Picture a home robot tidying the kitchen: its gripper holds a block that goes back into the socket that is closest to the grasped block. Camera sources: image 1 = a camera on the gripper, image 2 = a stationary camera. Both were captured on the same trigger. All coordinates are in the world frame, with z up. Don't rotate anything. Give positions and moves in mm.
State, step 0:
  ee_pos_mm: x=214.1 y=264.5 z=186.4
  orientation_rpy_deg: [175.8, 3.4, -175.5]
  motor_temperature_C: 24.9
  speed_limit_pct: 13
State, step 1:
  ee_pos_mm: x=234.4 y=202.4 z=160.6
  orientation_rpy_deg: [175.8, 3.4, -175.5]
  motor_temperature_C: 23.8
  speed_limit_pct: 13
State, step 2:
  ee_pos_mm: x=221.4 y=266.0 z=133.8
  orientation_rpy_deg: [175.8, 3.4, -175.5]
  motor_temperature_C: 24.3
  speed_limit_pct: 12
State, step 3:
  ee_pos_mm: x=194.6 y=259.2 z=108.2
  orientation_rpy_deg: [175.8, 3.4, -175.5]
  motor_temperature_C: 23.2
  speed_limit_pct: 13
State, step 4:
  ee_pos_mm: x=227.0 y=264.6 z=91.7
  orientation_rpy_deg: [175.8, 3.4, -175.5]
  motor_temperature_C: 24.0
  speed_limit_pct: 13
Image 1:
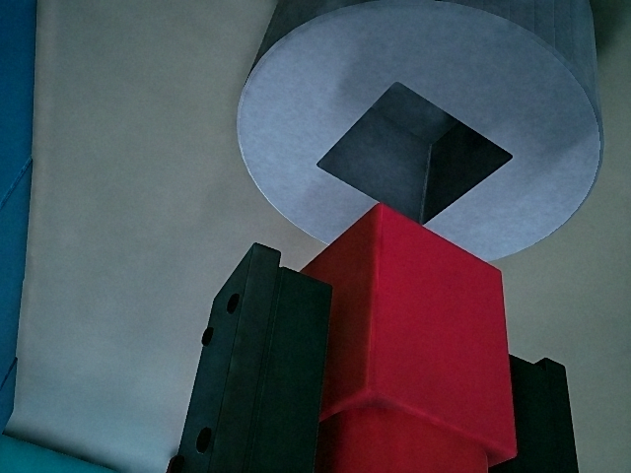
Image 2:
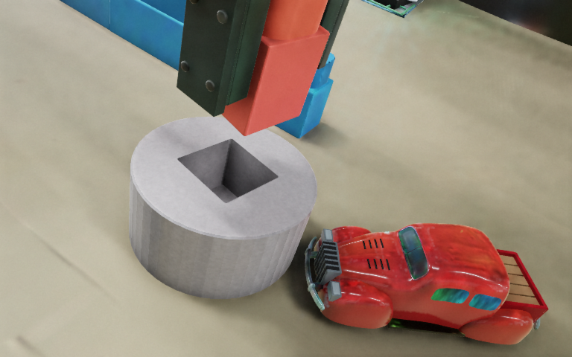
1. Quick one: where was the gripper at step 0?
x=214.1 y=264.5 z=186.4

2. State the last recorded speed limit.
13%

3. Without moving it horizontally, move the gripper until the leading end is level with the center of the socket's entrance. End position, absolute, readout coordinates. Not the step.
x=227.0 y=264.6 z=55.3
